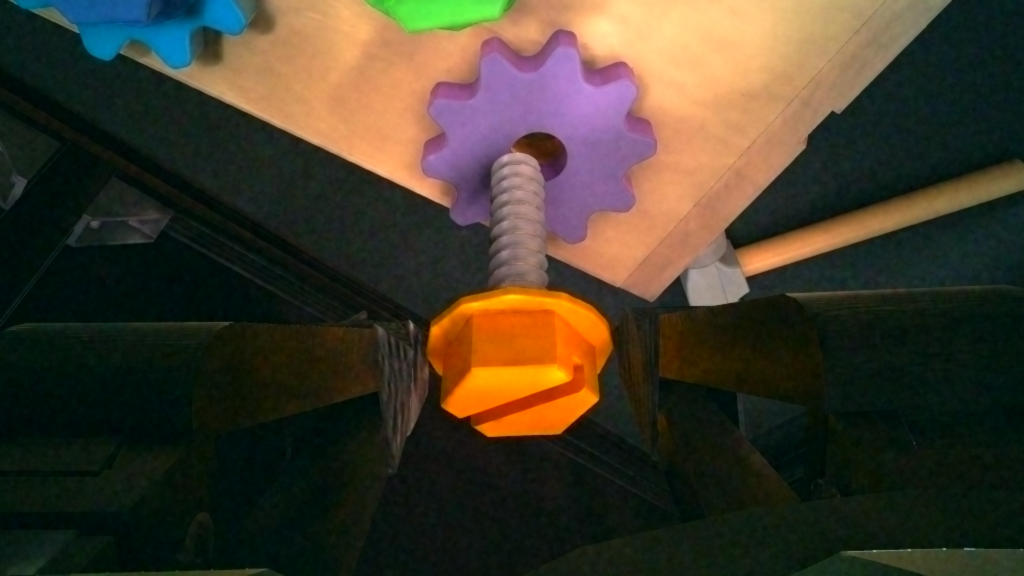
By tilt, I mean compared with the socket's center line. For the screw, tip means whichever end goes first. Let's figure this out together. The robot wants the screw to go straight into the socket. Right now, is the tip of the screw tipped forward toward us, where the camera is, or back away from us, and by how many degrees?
Forward toward us, 10 degrees.

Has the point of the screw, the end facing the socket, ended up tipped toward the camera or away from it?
Toward the camera

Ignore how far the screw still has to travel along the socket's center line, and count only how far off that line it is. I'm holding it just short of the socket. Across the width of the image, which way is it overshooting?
To the left.

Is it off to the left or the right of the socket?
left

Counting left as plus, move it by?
-5.1 mm
